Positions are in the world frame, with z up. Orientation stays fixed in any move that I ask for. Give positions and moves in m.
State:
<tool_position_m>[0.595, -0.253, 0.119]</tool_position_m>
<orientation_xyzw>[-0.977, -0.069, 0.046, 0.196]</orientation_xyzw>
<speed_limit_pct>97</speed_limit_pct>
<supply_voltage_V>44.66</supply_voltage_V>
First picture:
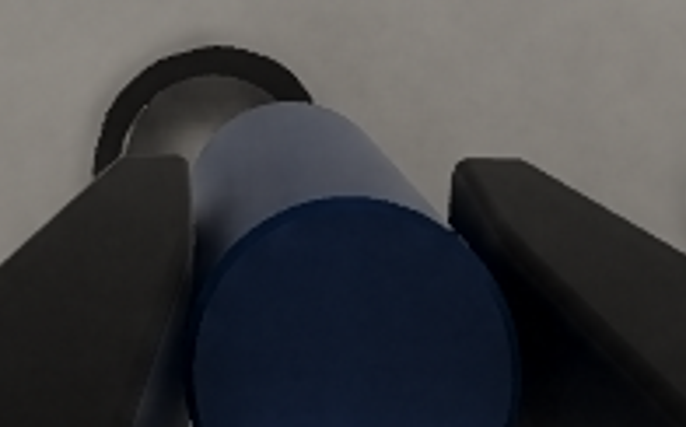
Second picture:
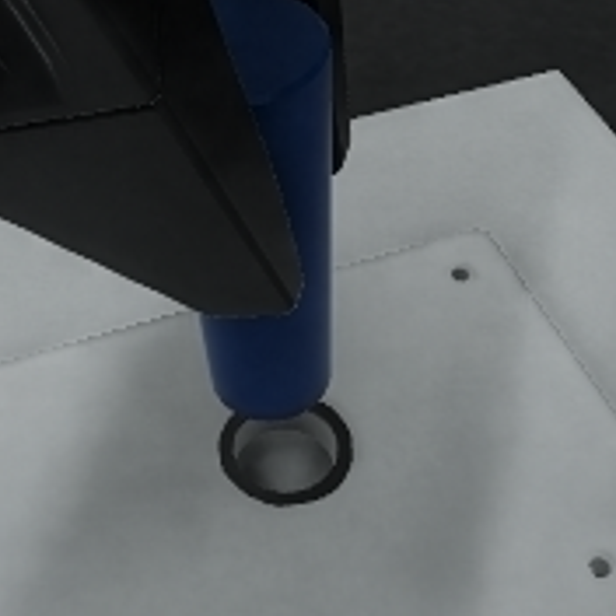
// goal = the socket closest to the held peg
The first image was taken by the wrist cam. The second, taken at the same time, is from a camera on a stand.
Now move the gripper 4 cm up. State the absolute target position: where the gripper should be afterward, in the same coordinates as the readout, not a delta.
[0.595, -0.253, 0.159]
